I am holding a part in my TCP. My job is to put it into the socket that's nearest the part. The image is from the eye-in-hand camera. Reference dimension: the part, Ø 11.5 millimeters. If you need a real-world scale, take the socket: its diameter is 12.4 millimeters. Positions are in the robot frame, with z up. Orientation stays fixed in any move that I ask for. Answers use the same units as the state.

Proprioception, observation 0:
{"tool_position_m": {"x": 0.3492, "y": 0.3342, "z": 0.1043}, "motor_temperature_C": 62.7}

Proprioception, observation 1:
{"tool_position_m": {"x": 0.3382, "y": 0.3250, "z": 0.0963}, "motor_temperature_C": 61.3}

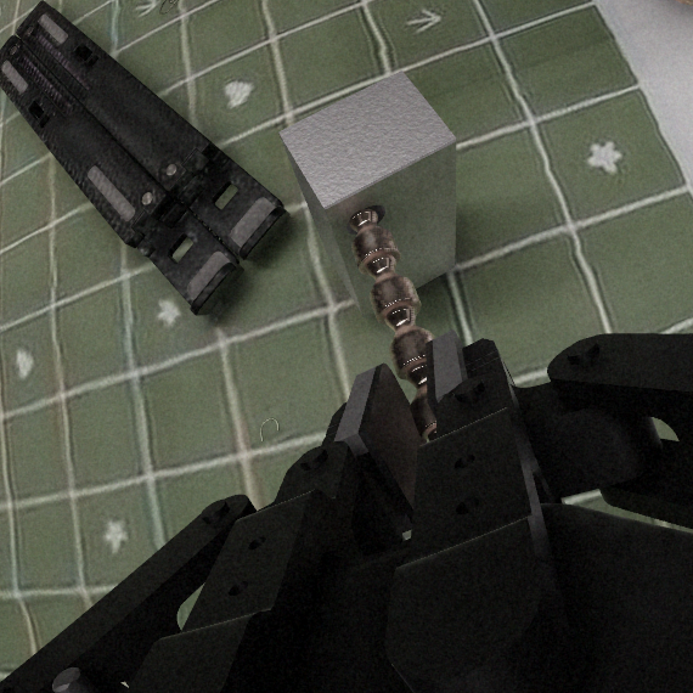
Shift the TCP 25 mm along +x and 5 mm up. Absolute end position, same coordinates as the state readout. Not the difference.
{"x": 0.3632, "y": 0.3250, "z": 0.1013}

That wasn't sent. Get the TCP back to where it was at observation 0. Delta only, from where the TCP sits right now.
{"x": 0.0110, "y": 0.0092, "z": 0.0080}
